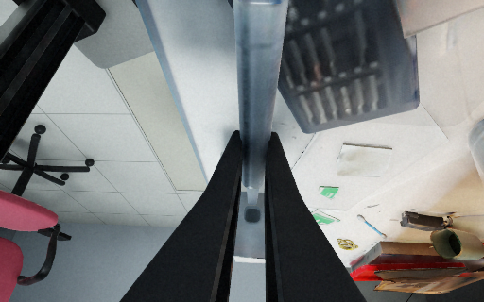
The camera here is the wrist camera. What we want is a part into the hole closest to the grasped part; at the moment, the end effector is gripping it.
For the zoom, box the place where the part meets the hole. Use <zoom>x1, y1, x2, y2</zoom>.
<zoom>200, 150, 300, 250</zoom>
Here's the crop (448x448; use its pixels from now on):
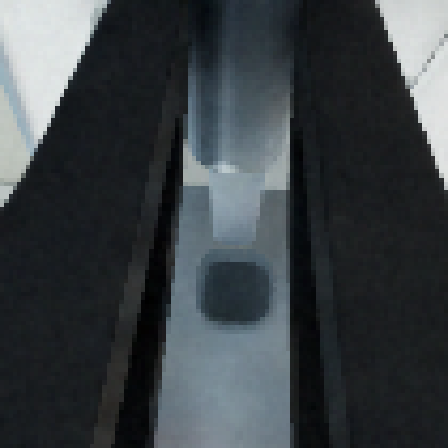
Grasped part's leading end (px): (234, 226)
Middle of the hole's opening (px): (234, 286)
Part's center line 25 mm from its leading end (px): (237, 153)
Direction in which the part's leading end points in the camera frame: [0.02, 0.47, 0.88]
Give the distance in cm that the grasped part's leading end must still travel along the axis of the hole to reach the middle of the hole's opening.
Can't tell exactly from nearly end-on: probably 0.60 to 2.50 cm. A look from the side would help.
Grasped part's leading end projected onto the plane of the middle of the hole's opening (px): (235, 241)
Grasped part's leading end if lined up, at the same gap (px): (232, 274)
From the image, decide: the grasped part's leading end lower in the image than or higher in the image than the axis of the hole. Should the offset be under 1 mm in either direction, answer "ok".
Higher
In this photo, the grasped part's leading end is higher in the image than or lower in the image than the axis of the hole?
Higher
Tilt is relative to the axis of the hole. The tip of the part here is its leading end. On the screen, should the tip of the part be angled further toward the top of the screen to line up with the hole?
Yes
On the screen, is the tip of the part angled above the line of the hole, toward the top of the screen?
No
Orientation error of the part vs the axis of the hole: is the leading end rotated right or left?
Left
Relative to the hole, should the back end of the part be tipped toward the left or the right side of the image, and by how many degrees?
Toward the left side, 2 degrees
